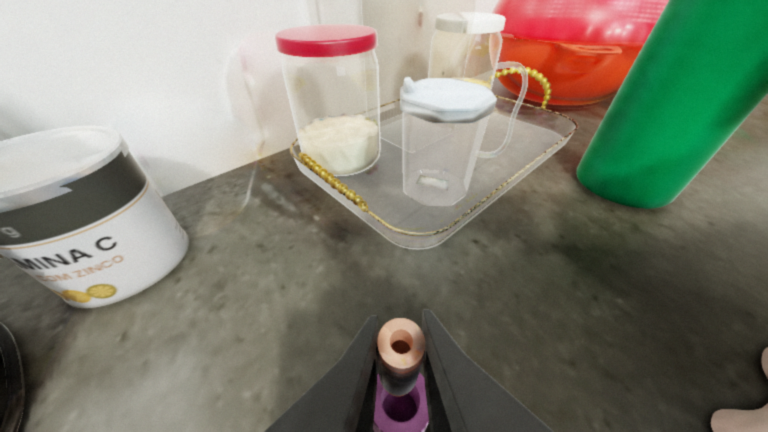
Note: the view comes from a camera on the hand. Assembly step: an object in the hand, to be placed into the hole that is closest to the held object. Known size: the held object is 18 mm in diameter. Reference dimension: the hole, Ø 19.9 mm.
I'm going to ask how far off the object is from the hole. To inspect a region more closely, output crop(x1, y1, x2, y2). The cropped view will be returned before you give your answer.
crop(310, 252, 490, 432)
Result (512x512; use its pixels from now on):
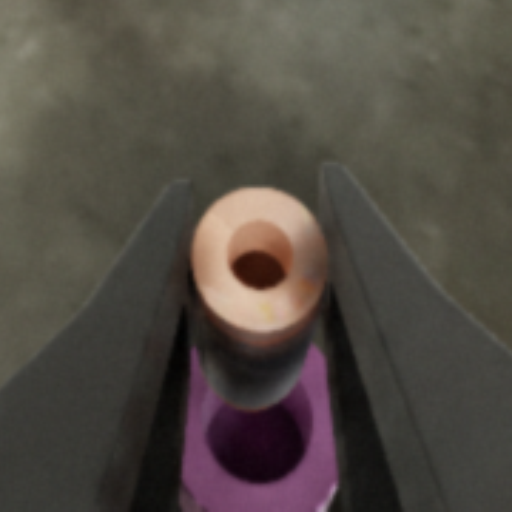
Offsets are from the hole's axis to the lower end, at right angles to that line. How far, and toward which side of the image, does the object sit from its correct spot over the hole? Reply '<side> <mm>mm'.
left 2.2mm
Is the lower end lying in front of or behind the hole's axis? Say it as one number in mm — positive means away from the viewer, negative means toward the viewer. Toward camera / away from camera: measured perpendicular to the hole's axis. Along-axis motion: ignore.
6.0
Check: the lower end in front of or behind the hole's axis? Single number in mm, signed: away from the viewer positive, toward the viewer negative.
6.0
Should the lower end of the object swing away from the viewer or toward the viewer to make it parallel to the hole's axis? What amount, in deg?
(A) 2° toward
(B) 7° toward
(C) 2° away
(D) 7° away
B
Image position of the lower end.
(249, 356)
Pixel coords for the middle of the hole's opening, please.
(257, 416)
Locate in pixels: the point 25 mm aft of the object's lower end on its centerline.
(253, 321)
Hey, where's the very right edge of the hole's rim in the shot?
(313, 424)
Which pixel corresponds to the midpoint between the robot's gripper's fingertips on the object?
(256, 206)
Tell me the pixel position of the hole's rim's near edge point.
(252, 483)
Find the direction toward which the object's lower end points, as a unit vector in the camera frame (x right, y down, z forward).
[0.02, 0.66, 0.75]
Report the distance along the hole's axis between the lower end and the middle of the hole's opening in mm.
Unclear when looking along the axis: roughly 0 to 18 mm. A side view would help.
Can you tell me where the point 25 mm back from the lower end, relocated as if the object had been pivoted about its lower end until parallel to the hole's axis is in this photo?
(253, 299)
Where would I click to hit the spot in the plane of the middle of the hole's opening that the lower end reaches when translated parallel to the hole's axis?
(248, 377)
